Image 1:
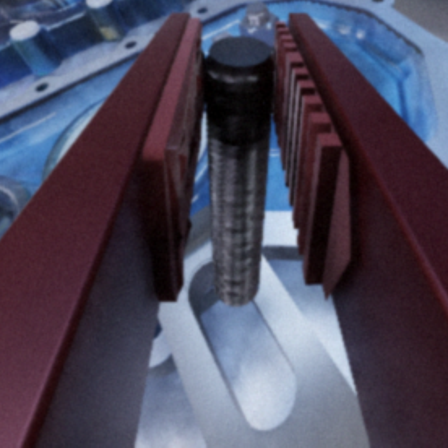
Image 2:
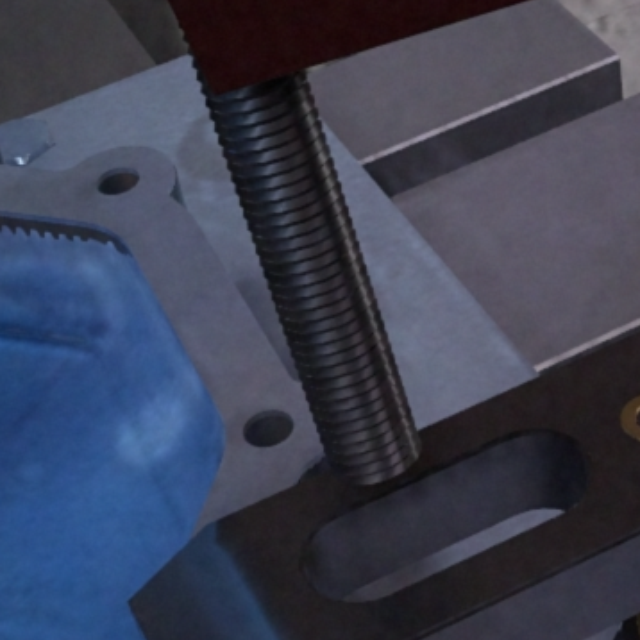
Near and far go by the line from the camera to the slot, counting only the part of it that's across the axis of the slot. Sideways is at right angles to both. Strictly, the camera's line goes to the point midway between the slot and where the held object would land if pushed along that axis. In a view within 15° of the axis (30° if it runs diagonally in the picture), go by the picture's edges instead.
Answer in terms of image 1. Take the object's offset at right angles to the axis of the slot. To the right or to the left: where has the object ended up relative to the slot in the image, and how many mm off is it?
To the right, 7.0 mm

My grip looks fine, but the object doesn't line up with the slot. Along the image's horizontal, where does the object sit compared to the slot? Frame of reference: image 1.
To the right of it.

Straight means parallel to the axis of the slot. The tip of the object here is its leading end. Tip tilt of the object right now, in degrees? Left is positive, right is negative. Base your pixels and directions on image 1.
+13°

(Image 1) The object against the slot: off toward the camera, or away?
away

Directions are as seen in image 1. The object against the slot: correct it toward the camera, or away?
toward the camera
